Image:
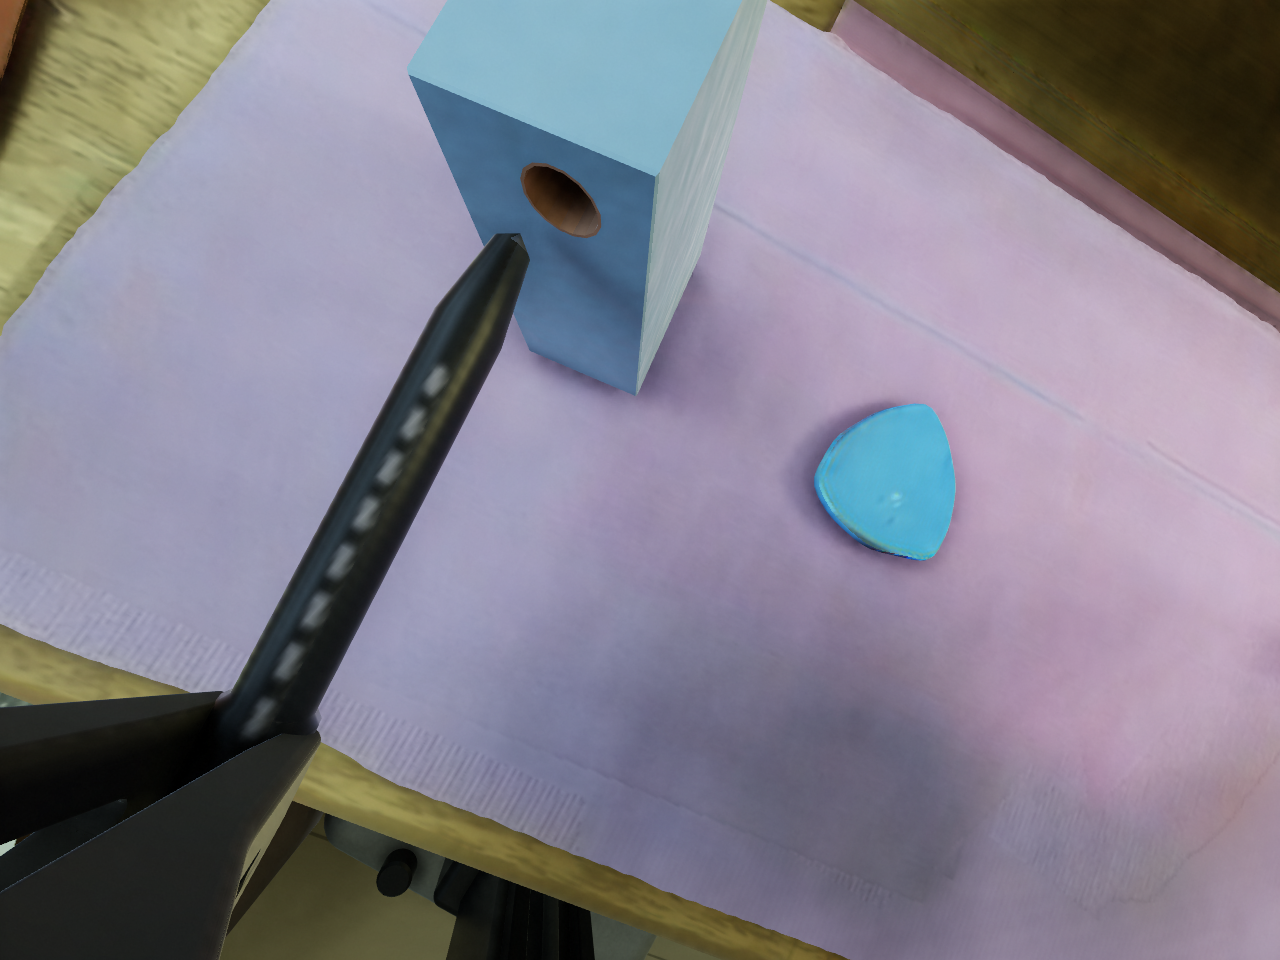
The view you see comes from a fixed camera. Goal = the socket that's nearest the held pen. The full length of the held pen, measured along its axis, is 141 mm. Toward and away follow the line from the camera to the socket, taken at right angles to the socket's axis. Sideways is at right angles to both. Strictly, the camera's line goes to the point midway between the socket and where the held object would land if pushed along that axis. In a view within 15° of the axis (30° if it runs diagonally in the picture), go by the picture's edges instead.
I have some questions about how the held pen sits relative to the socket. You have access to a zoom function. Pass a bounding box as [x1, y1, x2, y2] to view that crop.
[360, 110, 690, 440]
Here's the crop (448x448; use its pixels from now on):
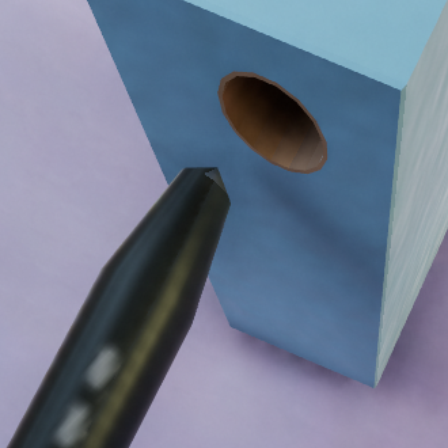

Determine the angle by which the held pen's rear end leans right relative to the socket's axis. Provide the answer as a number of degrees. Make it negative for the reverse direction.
0

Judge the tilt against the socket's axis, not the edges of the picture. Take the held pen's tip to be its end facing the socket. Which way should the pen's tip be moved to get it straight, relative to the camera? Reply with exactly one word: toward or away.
away

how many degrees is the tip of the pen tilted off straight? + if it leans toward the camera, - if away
+4°

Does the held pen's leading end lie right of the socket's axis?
No

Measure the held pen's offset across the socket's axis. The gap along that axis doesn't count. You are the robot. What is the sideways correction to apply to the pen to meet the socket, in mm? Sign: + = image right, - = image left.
+3.1 mm

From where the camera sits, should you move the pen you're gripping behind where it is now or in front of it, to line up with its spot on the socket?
In front
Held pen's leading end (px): [217, 167]
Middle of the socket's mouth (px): [273, 126]
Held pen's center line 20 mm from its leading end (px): [135, 321]
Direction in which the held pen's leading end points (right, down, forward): [0.43, -0.90, 0.10]
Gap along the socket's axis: 3.6 mm
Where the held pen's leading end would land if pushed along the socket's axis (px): [231, 140]
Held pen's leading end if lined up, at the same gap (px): [258, 155]
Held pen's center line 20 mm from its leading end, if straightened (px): [137, 319]
